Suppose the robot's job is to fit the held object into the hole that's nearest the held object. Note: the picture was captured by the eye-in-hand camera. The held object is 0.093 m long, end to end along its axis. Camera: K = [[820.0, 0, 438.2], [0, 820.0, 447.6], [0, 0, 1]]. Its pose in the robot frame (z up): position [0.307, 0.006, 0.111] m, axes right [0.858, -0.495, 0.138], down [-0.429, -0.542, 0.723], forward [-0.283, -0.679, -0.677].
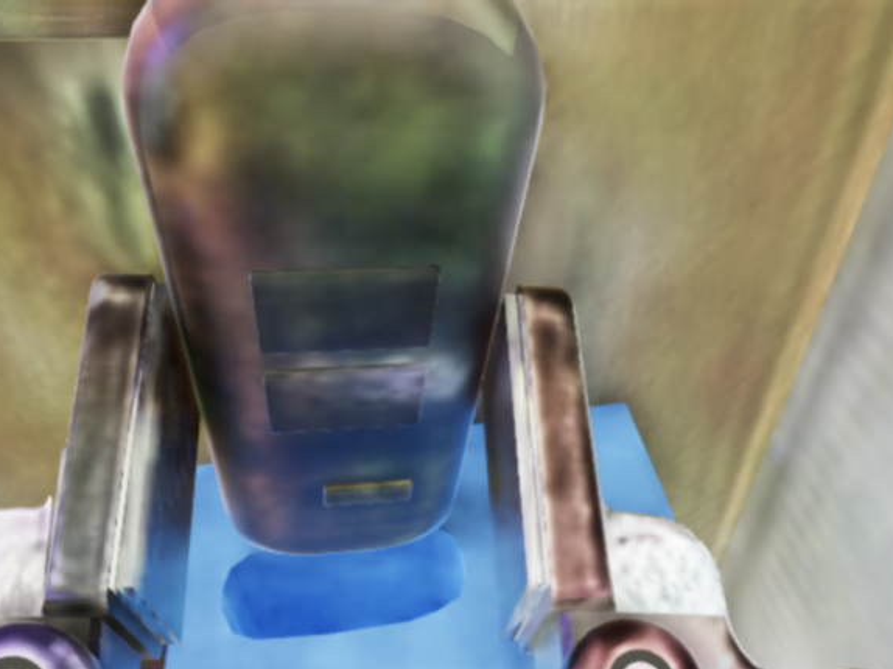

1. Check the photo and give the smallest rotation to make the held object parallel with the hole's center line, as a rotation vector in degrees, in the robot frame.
[-10, 5, 8]
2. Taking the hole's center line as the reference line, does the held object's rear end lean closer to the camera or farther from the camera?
Closer
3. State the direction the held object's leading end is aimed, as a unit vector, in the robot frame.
[-0.55, -0.81, -0.19]
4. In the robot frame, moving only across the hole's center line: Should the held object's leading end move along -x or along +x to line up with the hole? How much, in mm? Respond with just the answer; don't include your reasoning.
-x, 0.7 mm
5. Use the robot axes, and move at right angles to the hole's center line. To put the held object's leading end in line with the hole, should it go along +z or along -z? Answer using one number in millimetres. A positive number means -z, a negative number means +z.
-8.7
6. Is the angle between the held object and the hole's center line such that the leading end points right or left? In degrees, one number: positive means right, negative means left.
-6
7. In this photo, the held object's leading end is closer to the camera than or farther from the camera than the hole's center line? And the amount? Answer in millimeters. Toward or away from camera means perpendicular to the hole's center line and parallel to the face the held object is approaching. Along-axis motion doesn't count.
Farther, 8.5 mm
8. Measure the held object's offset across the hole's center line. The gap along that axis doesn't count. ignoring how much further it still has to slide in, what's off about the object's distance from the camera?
it's too far
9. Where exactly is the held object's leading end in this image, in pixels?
(342, 529)
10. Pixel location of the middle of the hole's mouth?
(343, 583)
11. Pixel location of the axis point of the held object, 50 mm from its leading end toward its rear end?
(340, 337)
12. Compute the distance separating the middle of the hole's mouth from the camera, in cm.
13.8 cm
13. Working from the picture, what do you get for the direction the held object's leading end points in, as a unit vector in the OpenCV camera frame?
[-0.09, 0.54, 0.84]
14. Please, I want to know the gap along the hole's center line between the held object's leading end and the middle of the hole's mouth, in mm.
3.0 mm
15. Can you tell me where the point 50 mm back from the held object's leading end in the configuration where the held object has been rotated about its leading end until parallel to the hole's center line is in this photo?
(279, 287)
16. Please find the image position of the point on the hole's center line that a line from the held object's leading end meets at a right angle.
(341, 573)
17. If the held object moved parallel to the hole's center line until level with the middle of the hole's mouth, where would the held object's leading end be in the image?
(345, 540)
